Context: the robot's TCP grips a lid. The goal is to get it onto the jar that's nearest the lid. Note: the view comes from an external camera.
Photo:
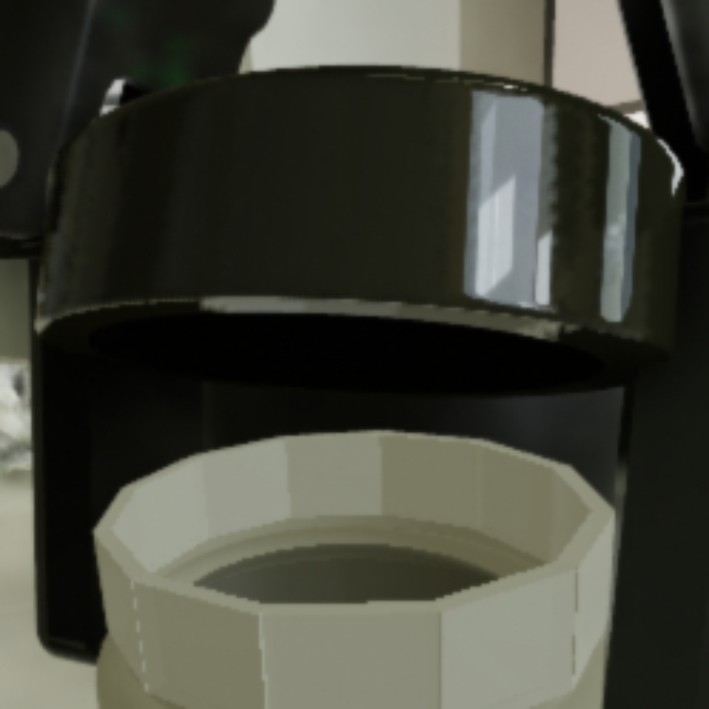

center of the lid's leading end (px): (331, 363)
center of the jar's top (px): (337, 498)
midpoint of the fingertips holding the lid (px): (344, 693)
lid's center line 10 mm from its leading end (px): (341, 233)
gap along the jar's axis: 10.7 mm
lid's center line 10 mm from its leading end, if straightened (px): (324, 227)
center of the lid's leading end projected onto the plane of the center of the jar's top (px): (337, 495)
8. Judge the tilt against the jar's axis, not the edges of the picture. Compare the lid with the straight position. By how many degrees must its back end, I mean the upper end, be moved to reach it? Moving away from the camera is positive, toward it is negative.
-19°
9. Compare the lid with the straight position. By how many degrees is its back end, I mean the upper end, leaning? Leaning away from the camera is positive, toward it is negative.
+19°
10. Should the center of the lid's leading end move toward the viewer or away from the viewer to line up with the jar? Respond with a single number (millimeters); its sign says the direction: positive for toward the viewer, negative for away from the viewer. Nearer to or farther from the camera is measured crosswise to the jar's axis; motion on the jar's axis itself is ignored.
0.6
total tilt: 21 deg
